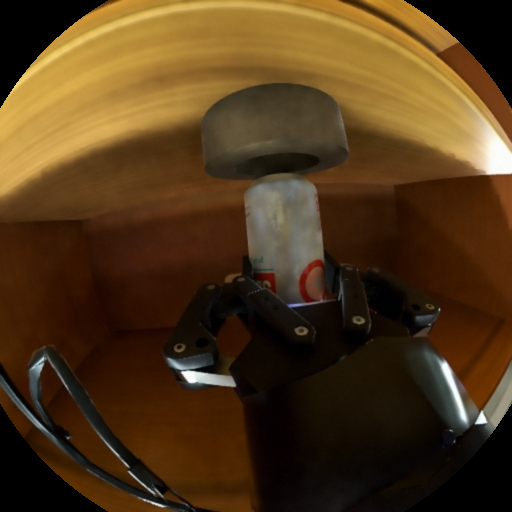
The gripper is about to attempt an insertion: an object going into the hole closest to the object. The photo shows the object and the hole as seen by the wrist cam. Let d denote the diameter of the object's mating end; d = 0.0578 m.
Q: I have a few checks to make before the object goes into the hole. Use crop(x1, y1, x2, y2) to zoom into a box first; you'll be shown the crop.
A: crop(140, 110, 390, 360)
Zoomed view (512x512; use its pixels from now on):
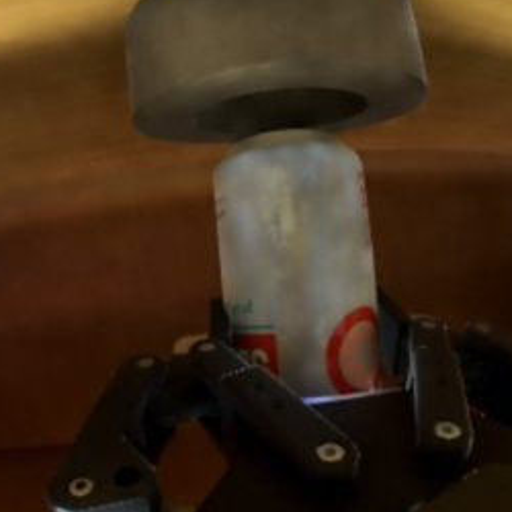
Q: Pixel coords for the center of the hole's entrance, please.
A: (281, 114)
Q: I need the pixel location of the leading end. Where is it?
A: (285, 150)
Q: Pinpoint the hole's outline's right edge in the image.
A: (368, 107)
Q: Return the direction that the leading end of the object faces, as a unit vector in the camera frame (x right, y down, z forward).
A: [-0.09, -1.00, -0.01]
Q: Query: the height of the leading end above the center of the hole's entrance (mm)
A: 9.9 mm
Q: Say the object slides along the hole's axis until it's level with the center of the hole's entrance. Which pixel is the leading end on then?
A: (282, 126)
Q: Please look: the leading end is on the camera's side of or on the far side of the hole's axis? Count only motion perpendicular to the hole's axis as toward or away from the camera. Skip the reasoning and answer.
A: far side
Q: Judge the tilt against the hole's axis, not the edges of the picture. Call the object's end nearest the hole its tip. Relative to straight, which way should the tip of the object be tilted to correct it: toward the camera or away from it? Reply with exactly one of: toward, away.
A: toward
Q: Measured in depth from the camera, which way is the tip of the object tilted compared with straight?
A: Away from the camera
